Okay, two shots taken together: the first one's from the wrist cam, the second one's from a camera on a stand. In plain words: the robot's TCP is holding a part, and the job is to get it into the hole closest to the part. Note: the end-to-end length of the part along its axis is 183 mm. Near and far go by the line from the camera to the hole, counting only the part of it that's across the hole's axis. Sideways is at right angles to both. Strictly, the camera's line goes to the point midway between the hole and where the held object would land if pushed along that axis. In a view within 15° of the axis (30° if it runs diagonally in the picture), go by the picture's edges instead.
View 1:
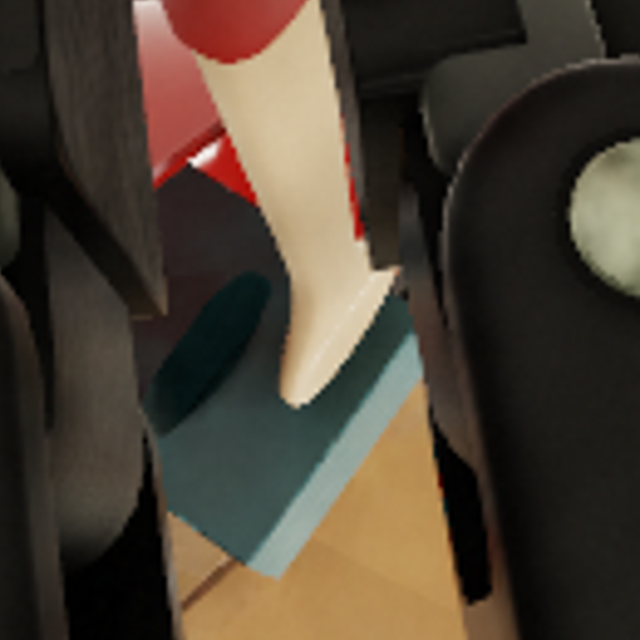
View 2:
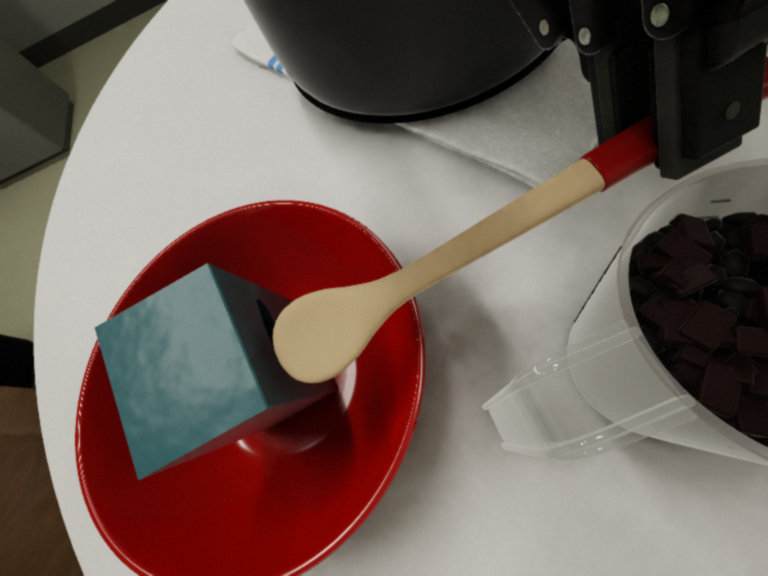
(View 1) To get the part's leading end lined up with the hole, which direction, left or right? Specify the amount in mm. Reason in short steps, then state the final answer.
Leading end at [345, 344], hole at [207, 353]
Gap along the axis ≈ 6.4 mm
Pushed straight in, it lands at [347, 353]
Its miss has a component of 126.3 px right
Scale that way ≈ 5.74 px/mm
Offset = 126.3 / 5.74 = 22.0 mm
So: 22.0 mm left

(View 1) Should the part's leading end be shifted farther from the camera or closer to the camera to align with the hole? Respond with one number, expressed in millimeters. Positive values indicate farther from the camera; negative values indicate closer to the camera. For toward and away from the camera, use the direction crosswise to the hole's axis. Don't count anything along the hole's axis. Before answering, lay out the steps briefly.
View 1: leading end at [345, 344], hole at [207, 353]
View 2: leading end at [279, 357], hole at [274, 335]
Let g be the gap along the axis, d the offset away from view 1's camera, and s the offset to the right in view 1
s ≈ 22.0 mm
In view 1 it looks -12.6 mm out along the axis: 0.29 g + 0.94 d - 0.18 s = -12.6
In view 2 it looks -2.3 mm out along the axis: 0.94 g + 0.24 d - 0.25 s = -2.3
Solving: g = 6.2 mm, d = -11.1 mm
So: 11.1

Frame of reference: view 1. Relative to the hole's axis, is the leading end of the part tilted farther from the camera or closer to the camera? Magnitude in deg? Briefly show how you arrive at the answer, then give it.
If it were straight, the part would be seen about 14° from end-on
It's seen about 13° from end-on
Its rear end leans 14 - 13 = 1° closer to the camera, so its leading end points farther from the camera
So: 1° farther

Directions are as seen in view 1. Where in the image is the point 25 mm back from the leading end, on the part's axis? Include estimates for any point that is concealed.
[335, 307]

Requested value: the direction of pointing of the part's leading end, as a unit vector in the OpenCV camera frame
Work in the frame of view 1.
[0.11, 0.37, 0.92]

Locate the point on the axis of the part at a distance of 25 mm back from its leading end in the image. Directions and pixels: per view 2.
[343, 320]

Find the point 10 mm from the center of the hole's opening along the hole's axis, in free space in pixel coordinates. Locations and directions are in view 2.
[296, 323]

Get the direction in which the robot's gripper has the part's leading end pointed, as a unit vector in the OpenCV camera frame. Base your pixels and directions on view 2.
[-0.86, 0.51, 0.03]

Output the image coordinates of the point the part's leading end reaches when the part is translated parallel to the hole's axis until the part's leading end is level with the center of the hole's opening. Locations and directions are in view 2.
[262, 367]

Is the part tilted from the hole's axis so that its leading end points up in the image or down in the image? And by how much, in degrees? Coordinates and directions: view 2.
1° down
